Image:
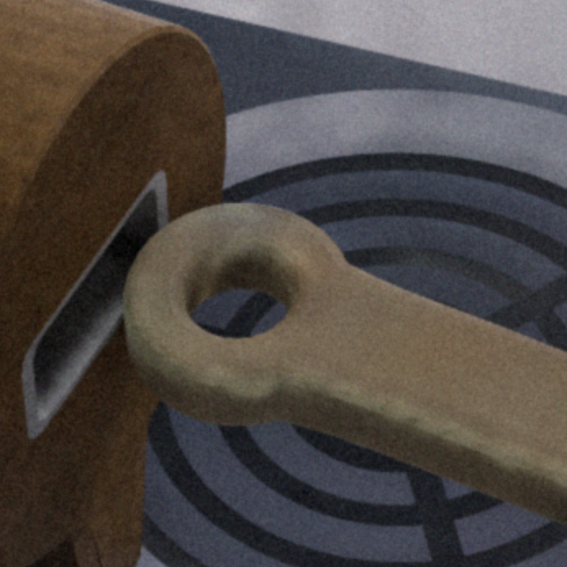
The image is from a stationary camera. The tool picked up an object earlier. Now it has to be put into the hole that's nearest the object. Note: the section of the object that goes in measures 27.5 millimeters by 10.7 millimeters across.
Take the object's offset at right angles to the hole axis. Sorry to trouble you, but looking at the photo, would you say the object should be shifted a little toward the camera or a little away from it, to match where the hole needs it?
toward
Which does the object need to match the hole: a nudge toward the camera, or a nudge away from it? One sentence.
It needs a nudge toward the camera.
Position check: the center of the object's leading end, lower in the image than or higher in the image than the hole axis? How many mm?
5 mm higher
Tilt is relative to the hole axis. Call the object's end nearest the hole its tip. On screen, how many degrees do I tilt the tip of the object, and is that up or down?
3°, down
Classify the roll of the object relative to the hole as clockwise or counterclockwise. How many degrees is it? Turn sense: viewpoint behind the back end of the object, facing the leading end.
7 degrees counterclockwise
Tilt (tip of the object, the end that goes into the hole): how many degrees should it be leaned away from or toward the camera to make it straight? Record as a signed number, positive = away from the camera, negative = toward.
3°
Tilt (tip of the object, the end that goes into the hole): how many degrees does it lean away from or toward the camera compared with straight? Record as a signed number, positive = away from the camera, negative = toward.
-3°
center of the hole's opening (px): (98, 303)
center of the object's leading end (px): (137, 272)
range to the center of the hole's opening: 38.0 cm
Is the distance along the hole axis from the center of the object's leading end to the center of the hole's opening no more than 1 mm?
yes
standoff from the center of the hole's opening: 1 mm
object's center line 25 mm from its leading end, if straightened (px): (323, 338)
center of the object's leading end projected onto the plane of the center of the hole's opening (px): (132, 270)
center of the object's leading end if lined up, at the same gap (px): (103, 305)
